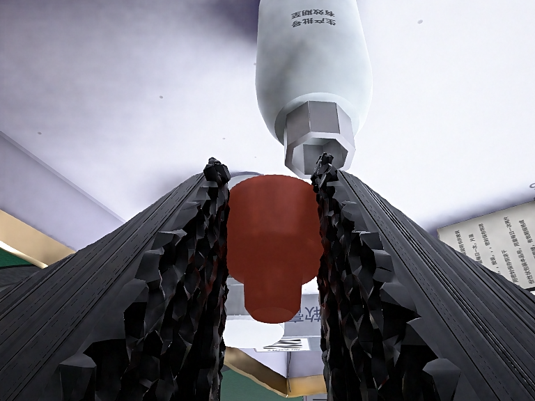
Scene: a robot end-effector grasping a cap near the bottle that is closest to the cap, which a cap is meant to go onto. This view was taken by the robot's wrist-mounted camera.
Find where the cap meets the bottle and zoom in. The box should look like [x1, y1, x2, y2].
[160, 50, 420, 310]
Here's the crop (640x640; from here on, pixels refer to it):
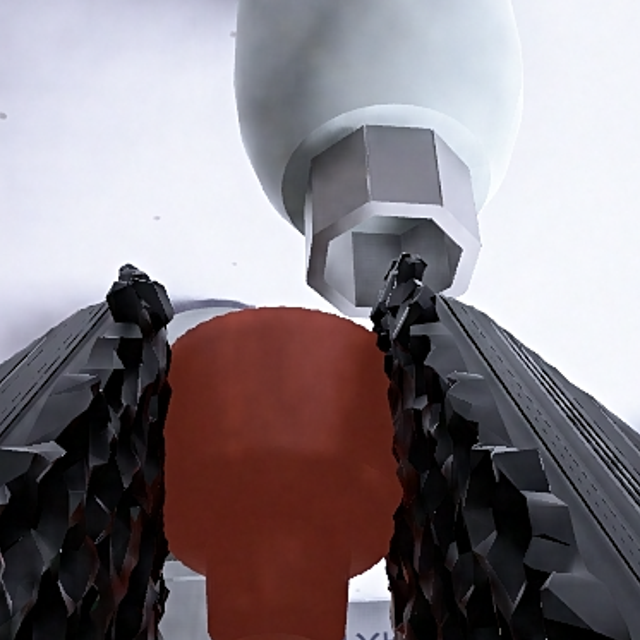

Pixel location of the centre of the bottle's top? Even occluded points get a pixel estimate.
(391, 265)

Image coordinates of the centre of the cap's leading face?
(280, 387)

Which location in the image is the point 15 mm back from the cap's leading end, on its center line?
(277, 567)

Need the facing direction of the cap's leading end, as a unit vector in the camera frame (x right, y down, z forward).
[0.02, -0.79, 0.61]

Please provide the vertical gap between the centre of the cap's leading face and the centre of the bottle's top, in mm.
11.4 mm

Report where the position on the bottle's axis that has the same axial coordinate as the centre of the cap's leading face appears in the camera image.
(399, 376)

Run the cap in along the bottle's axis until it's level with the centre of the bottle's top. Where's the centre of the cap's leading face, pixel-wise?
(282, 277)

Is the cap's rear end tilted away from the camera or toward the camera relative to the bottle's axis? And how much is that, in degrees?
away, 0.9°

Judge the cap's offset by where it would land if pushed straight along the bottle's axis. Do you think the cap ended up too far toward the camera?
No

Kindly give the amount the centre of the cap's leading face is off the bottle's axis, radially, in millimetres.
9.0 mm
